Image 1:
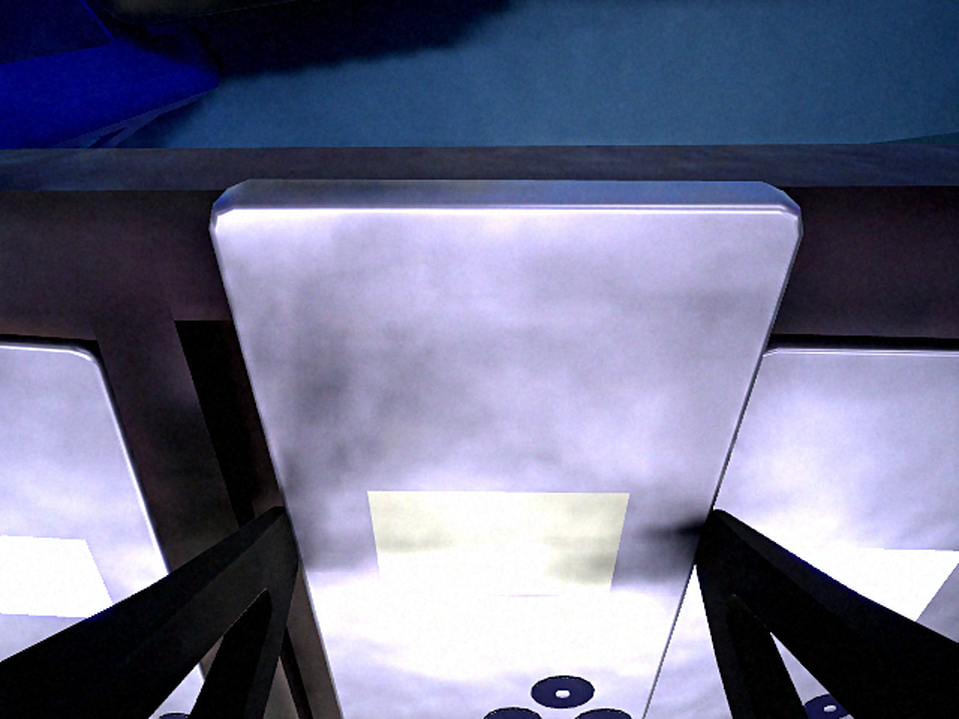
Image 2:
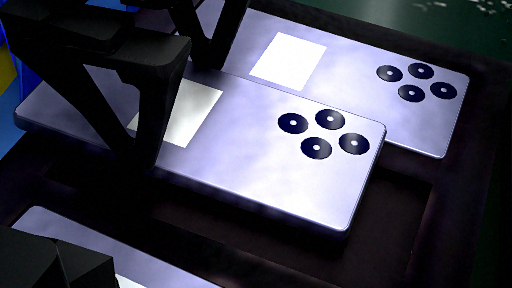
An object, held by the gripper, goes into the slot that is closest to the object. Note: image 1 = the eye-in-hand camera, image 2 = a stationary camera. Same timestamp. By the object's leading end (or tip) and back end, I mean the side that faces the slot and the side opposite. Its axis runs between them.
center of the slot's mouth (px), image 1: (423, 610)
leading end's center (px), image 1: (495, 556)
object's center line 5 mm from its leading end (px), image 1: (495, 577)
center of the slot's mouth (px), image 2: (243, 180)
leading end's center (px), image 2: (203, 132)
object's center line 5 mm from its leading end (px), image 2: (204, 124)
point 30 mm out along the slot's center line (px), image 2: (249, 131)
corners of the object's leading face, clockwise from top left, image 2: (92, 41), (385, 136), (343, 246), (10, 126)
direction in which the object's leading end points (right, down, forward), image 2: [-0.11, 0.72, 0.68]
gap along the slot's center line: 5 mm
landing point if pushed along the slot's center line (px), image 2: (203, 140)
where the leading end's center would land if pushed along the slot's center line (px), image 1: (494, 536)
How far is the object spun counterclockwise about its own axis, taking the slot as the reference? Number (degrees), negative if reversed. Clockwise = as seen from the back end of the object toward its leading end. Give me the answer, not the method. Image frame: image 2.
1
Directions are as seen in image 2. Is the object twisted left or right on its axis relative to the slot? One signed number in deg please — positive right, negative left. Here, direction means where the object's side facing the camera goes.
1
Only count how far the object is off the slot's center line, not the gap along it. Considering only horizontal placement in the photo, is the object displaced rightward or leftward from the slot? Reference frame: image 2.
It's displaced leftward.
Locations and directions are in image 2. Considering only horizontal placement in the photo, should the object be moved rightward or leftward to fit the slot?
It should be moved rightward.
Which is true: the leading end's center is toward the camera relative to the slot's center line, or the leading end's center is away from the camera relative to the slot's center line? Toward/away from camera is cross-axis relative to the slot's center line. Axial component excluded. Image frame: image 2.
away
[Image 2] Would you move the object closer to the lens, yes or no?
Yes
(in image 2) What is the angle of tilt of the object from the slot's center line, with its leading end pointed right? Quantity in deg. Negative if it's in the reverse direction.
-1
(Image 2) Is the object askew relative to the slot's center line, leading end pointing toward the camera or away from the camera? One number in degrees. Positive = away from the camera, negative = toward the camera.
0
